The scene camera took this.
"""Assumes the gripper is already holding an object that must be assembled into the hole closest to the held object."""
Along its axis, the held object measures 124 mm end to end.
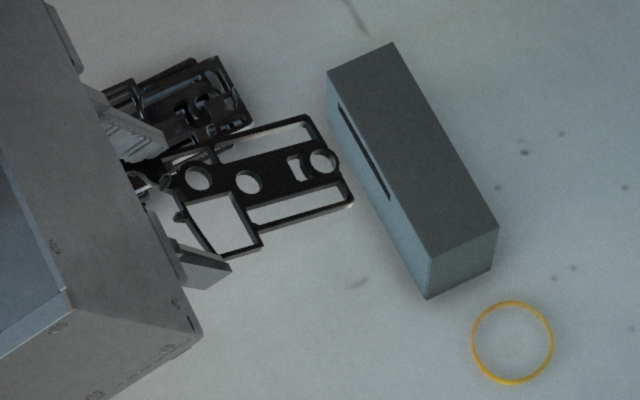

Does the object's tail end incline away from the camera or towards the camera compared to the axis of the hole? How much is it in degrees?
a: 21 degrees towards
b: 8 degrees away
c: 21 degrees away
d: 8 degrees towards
a

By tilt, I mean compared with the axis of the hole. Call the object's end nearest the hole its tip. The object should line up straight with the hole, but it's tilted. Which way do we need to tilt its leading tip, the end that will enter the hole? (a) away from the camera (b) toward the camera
b

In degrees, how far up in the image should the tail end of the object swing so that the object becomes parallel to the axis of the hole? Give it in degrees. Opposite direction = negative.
-7

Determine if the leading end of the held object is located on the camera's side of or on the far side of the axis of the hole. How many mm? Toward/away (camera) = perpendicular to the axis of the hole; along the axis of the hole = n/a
19 mm to the camera's side

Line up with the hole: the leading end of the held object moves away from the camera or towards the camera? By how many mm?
19 mm away

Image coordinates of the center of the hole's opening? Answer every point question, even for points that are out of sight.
(363, 150)

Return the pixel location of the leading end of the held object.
(335, 157)

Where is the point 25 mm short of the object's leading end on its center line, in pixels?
(276, 174)

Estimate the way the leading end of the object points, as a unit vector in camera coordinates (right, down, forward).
[0.83, -0.25, 0.50]

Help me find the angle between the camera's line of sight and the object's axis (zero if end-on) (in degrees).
59

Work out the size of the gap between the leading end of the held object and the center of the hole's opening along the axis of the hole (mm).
14

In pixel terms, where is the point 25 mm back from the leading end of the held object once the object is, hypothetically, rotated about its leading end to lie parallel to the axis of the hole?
(272, 186)

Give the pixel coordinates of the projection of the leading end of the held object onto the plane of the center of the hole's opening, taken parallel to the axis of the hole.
(371, 141)

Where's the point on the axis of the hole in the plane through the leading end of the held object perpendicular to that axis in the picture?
(328, 166)
